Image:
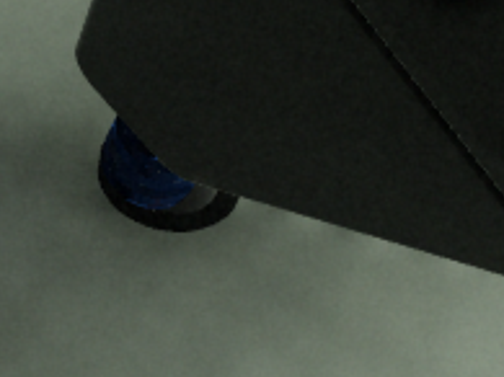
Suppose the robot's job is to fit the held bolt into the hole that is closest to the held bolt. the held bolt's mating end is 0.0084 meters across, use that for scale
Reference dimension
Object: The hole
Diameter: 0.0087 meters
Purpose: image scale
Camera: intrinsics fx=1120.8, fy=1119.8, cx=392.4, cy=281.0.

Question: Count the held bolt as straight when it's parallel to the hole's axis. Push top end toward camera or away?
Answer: away
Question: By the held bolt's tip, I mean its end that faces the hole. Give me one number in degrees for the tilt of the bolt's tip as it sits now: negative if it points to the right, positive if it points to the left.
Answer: +10°
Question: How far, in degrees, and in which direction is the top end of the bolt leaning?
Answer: 10° to the right
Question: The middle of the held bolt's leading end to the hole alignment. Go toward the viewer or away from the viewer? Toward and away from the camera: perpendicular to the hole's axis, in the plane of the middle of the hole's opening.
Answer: away
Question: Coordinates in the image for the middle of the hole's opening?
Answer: (171, 176)
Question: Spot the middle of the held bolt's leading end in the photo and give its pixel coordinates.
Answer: (147, 168)
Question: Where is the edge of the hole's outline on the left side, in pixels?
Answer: (122, 166)
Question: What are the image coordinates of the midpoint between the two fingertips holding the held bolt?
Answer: (203, 66)
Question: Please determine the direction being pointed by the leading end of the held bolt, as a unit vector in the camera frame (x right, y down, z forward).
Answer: [-0.45, 0.40, 0.80]
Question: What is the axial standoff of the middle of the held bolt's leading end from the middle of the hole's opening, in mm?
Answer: 6.1 mm
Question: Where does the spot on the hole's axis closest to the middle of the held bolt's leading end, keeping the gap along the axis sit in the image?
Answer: (180, 130)
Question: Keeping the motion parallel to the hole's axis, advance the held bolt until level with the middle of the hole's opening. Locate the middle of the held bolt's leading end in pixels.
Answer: (139, 214)
